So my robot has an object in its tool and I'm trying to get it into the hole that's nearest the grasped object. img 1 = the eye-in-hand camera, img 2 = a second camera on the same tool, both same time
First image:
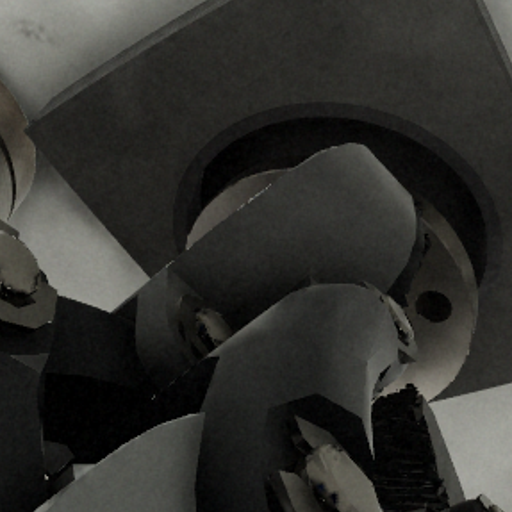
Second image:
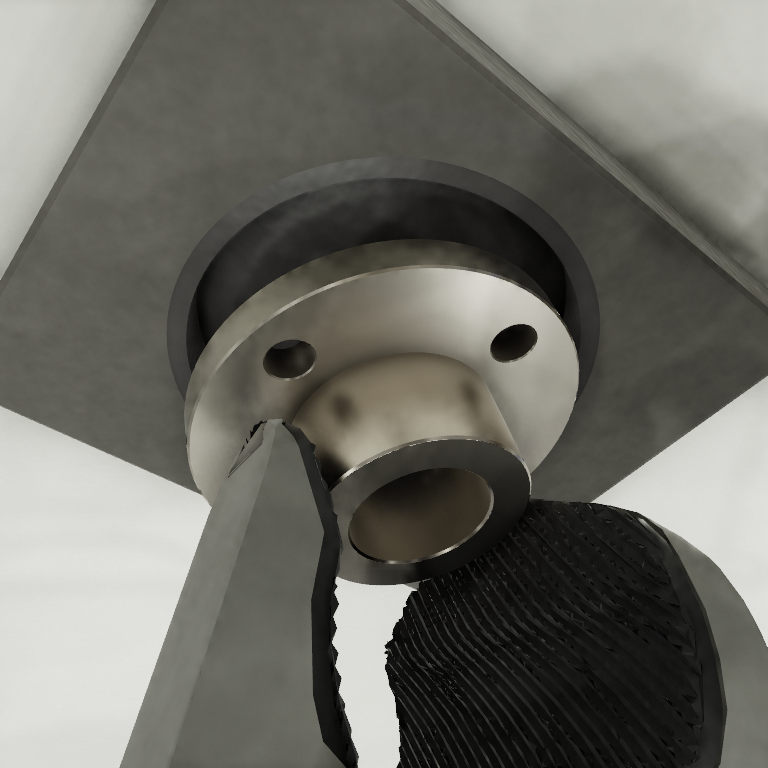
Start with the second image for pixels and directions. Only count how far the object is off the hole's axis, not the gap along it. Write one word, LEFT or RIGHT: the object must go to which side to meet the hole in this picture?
RIGHT
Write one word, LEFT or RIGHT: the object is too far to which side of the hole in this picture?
LEFT
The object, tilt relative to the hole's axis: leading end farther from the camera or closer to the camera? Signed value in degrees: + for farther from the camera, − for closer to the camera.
-4
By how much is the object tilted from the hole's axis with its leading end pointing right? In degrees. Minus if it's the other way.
-12
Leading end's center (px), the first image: (330, 290)
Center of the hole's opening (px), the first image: (333, 251)
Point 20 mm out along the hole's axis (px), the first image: (319, 322)
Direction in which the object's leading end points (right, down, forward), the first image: [0.29, -0.58, 0.76]
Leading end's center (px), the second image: (381, 402)
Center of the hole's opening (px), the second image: (384, 358)
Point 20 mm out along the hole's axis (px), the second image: (390, 448)
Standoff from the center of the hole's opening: 10.8 mm
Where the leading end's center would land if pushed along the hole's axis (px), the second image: (379, 357)
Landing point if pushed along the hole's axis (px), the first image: (337, 254)
